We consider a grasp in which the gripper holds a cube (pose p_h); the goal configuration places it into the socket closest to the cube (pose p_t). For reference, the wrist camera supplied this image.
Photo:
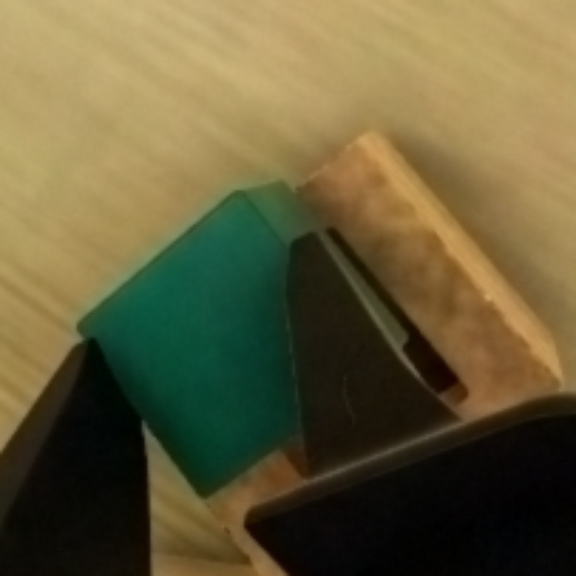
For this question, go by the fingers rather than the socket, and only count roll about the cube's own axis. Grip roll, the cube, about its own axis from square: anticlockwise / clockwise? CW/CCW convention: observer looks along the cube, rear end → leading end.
anticlockwise

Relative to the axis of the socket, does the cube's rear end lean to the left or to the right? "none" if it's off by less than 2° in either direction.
left

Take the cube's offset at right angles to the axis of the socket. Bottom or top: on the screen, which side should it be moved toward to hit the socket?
bottom

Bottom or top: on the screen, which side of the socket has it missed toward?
top
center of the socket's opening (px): (313, 373)
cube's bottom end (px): (265, 317)
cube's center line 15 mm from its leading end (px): (238, 335)
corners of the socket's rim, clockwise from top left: (167, 353), (332, 224), (472, 394), (295, 517)
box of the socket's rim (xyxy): [167, 224, 472, 517]
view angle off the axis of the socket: 17°
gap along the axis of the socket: 0.0028 m
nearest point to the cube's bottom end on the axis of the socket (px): (311, 377)
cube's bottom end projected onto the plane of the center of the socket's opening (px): (268, 313)
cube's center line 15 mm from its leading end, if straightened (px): (246, 337)
